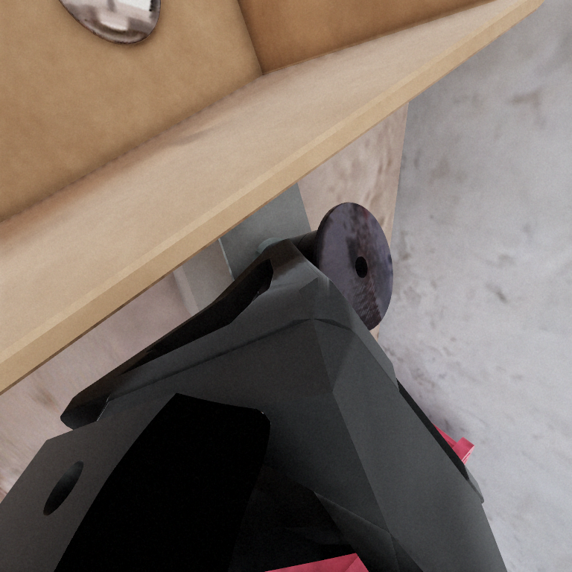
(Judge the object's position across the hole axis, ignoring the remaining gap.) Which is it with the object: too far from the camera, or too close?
Too close to the camera, 5.6 mm.
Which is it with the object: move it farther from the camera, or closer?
Move it farther from the camera, 5.6 mm.
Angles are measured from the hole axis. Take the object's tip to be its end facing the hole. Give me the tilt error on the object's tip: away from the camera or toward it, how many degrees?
Away from the camera, 4°
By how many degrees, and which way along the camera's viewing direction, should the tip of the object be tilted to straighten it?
4° toward the camera
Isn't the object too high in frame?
No
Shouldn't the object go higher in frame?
Yes
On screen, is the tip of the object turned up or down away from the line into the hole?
up
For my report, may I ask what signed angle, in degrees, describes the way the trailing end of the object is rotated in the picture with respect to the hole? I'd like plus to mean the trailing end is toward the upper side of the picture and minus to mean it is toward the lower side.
-2°
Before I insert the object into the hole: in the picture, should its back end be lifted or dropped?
Lifted
